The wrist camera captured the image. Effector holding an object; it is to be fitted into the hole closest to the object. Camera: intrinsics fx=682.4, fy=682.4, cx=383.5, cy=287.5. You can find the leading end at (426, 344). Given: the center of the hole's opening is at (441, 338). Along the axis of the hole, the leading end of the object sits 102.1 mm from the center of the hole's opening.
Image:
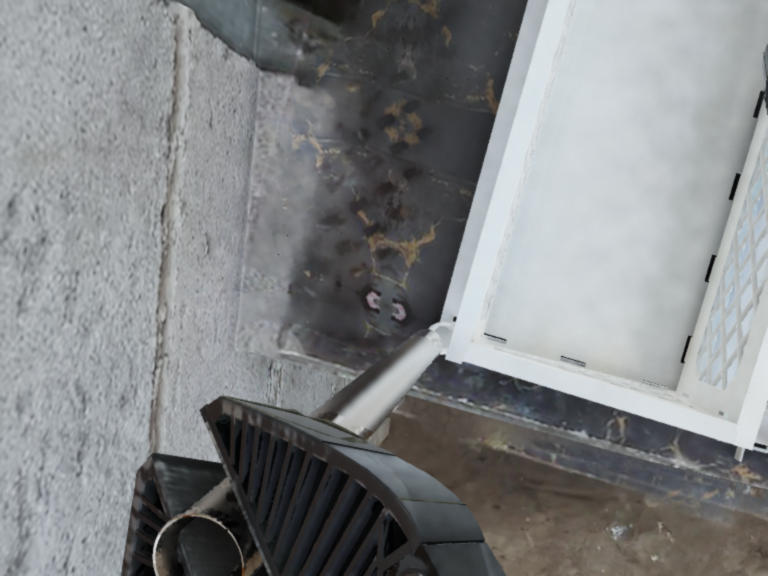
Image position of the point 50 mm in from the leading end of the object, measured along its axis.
(408, 362)

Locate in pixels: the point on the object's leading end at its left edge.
(410, 344)

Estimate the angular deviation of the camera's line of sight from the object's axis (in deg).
12°

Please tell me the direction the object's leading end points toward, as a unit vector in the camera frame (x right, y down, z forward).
[0.21, -0.06, 0.98]

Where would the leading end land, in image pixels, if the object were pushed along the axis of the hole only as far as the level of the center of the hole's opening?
(445, 335)

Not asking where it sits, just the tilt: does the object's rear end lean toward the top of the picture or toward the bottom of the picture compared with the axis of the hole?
Down

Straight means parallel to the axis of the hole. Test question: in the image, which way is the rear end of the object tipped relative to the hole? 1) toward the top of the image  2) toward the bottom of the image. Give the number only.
2

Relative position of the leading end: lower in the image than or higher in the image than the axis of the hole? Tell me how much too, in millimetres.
Higher, 2.0 mm

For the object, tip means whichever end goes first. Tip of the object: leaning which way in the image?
Right

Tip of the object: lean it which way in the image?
Left
